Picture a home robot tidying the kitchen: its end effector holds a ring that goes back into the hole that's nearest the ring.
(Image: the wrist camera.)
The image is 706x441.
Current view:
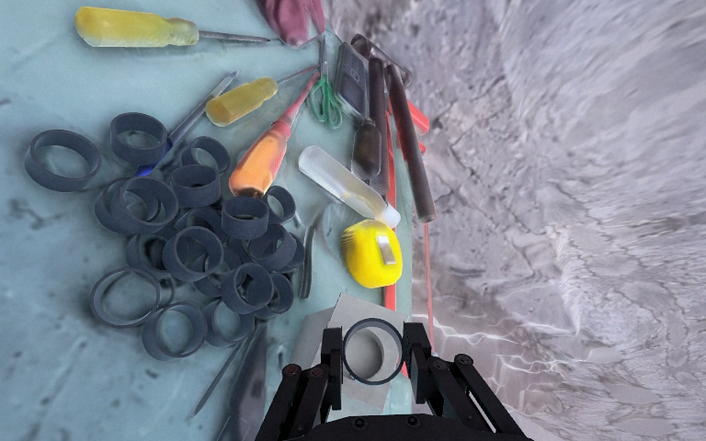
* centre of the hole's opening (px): (358, 352)
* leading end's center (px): (372, 353)
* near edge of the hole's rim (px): (349, 379)
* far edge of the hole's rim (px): (365, 328)
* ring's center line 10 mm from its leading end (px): (373, 351)
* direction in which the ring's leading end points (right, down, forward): [0.01, 0.45, 0.89]
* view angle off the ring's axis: 7°
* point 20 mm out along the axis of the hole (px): (360, 341)
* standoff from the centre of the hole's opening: 41.2 mm
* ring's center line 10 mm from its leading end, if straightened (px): (374, 347)
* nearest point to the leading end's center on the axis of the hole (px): (364, 328)
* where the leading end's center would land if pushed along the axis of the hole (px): (364, 375)
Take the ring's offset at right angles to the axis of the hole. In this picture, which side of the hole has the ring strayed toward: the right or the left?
It has strayed toward the right.
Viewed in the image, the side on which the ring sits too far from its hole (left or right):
Right
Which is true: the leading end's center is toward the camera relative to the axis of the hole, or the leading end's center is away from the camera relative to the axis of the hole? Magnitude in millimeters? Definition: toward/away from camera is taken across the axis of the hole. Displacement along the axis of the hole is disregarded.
toward, 11.1 mm
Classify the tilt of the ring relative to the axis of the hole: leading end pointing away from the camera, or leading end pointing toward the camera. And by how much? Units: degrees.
away, 11°
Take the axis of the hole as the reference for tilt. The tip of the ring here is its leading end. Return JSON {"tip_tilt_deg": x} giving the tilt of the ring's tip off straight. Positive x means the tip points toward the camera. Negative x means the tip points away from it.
{"tip_tilt_deg": -11}
